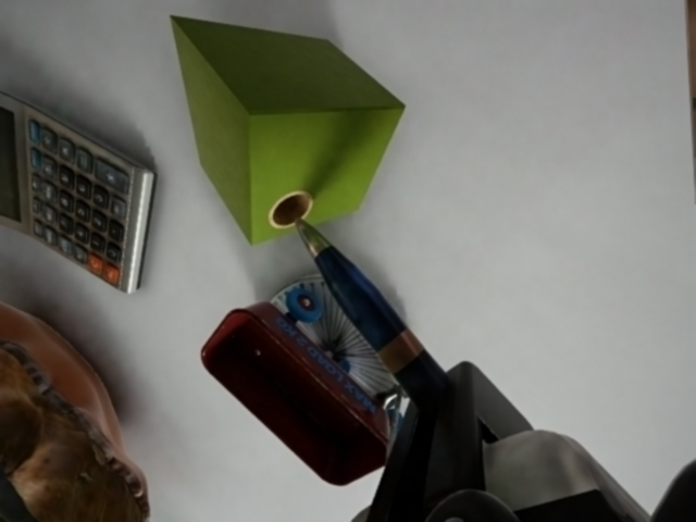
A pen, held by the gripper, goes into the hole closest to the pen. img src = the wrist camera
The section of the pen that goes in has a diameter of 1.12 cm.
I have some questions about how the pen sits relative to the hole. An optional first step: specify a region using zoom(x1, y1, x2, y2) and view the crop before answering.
zoom(180, 180, 350, 350)
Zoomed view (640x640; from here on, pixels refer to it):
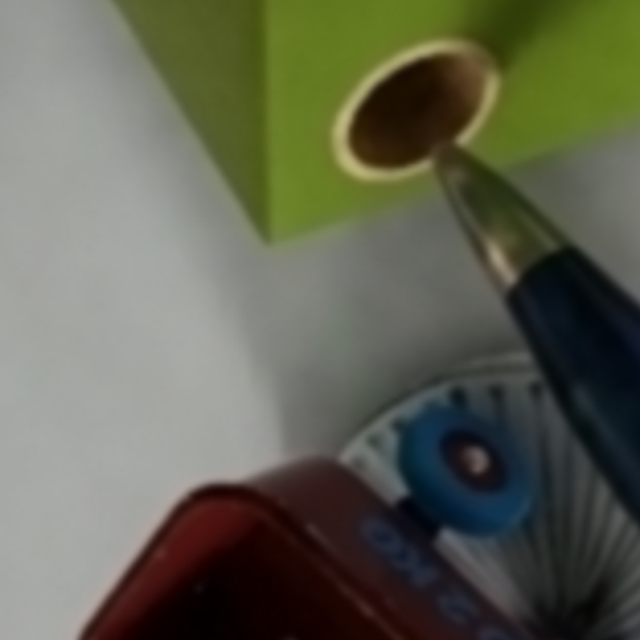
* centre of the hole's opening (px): (419, 114)
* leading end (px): (442, 149)
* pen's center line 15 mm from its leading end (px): (544, 280)
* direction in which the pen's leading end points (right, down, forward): [-0.60, -0.73, 0.32]
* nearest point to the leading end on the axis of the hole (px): (438, 139)
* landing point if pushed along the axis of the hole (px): (423, 124)
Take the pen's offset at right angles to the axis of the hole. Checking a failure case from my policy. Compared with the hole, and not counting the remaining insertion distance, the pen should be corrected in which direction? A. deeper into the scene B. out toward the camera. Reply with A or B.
B
